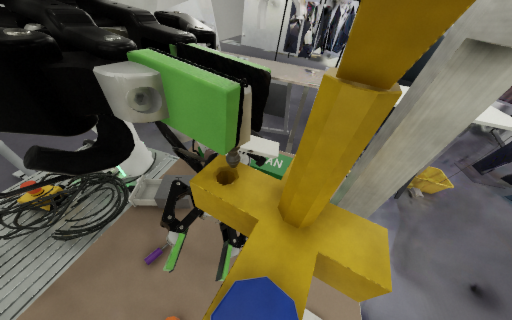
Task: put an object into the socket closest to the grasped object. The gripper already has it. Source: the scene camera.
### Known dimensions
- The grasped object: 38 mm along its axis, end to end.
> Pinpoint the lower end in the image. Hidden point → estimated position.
(233, 165)
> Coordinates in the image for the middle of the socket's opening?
(225, 175)
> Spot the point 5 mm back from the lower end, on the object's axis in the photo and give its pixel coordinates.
(233, 158)
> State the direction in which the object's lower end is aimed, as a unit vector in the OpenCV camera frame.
[-0.05, 0.76, 0.65]
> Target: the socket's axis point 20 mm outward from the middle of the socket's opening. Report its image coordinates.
(225, 142)
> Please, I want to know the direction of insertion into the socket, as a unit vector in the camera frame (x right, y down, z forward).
[-0.10, 0.73, 0.68]
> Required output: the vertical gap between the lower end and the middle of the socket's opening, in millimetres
1.4 mm
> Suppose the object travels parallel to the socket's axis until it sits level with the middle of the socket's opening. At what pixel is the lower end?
(233, 167)
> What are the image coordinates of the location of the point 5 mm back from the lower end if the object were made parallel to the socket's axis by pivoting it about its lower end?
(233, 158)
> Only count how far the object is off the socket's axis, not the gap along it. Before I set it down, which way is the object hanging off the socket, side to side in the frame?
Right
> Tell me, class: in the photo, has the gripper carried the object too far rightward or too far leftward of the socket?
It has carried it too far rightward.
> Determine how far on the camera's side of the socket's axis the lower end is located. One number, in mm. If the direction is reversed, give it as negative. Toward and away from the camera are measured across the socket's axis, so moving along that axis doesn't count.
-5.1
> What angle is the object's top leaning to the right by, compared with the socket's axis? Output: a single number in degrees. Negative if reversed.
-3
